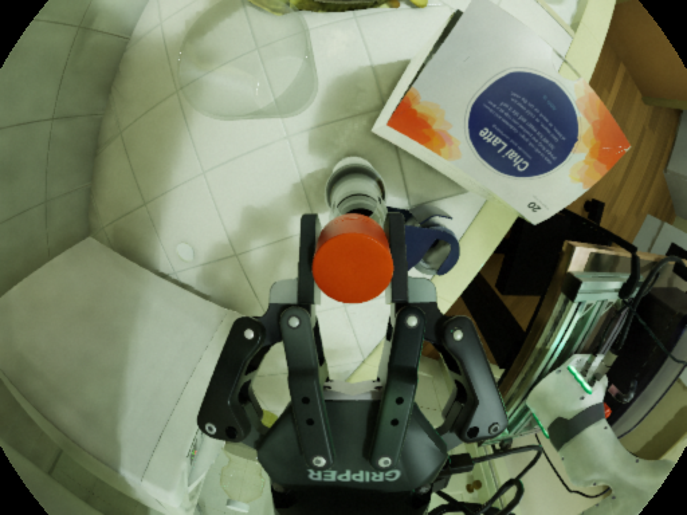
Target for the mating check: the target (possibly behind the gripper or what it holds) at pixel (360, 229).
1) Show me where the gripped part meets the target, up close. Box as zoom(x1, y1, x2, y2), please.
zoom(300, 170, 440, 310)
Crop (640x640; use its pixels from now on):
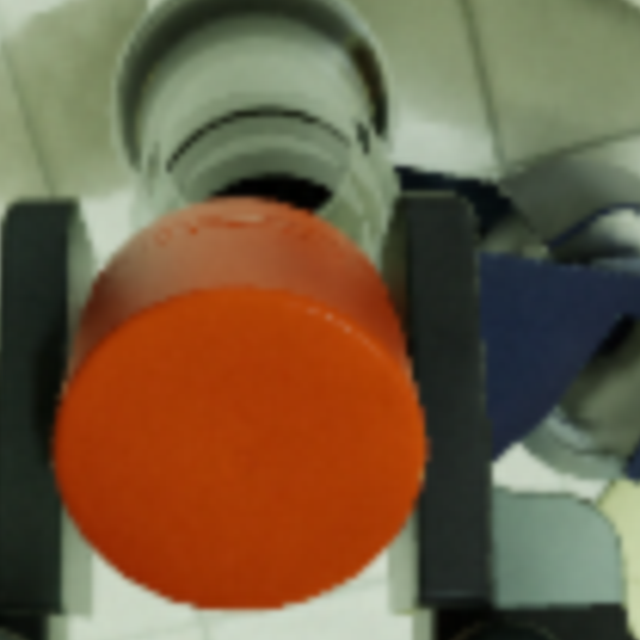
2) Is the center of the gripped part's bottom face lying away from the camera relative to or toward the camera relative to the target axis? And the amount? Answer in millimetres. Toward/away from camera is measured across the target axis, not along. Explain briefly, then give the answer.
Leading end at (239,350), target at (274,273)
Gap along the axis ≈ 7.5 mm
Pushed straight on, it lands at (237,322)
Its miss has a component of 46.5 px away from the camera
Scale that way ≈ 9.07 px/mm
Offset = 46.5 / 9.07 = 5.1 mm
Answer: away, 5.1 mm
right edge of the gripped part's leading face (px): (399,339)
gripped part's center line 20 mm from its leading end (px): (239,450)
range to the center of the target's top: 12.7 cm
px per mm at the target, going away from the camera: 9.2
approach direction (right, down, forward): [0.02, -0.43, 0.90]
